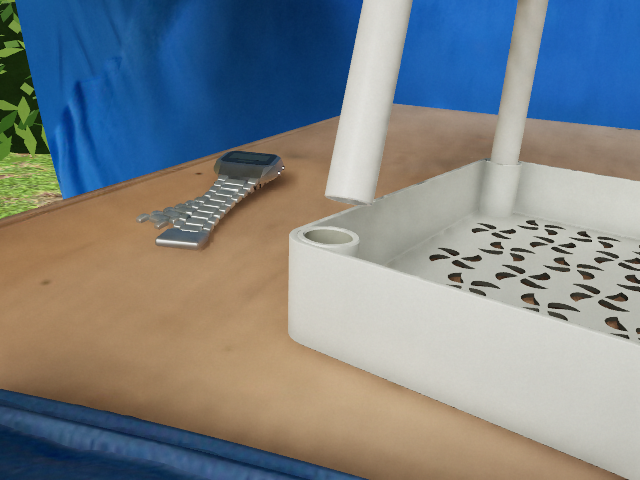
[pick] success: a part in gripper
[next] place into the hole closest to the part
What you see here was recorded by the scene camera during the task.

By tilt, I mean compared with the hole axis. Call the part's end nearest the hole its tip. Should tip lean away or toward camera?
away
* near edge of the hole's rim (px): (327, 243)
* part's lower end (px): (348, 201)
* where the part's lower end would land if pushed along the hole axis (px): (345, 238)
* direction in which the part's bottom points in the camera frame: [-0.19, 0.98, -0.04]
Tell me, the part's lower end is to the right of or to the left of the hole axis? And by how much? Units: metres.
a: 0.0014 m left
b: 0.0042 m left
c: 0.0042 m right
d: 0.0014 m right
c
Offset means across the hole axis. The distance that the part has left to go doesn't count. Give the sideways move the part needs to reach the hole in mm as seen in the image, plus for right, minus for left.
-4.2 mm
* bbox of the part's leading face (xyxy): [324, 195, 372, 206]
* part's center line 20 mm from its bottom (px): (363, 122)
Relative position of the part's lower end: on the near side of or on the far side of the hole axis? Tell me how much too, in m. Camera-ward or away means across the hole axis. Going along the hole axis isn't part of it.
0.0008 m to the near side
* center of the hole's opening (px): (328, 235)
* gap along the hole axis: 0.0097 m
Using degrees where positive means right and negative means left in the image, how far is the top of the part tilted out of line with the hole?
6°
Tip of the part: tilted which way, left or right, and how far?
6° to the left
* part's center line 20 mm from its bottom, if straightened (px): (355, 119)
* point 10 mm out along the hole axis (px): (331, 197)
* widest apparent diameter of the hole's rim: 49 px
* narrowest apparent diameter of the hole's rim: 16 px
